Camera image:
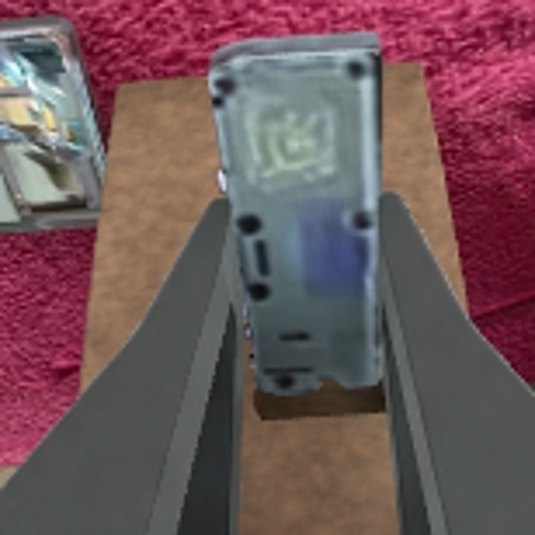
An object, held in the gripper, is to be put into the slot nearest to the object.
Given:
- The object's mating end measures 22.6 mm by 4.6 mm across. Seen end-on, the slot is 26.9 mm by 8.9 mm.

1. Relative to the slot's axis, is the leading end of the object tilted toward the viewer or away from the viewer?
Toward

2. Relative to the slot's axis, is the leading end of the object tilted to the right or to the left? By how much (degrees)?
0°

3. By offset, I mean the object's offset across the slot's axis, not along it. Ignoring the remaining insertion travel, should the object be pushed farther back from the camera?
Yes.

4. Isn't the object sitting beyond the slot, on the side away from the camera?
No
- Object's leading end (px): [319, 385]
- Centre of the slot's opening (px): [323, 396]
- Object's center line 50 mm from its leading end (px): [298, 148]
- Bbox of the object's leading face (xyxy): [265, 372, 373, 398]
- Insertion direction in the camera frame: [0.03, 0.63, 0.78]
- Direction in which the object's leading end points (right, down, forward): [0.04, 0.74, 0.67]
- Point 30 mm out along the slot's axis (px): [316, 305]
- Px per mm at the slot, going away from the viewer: 4.6
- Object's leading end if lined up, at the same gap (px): [319, 351]
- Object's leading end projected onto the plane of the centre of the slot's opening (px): [322, 428]
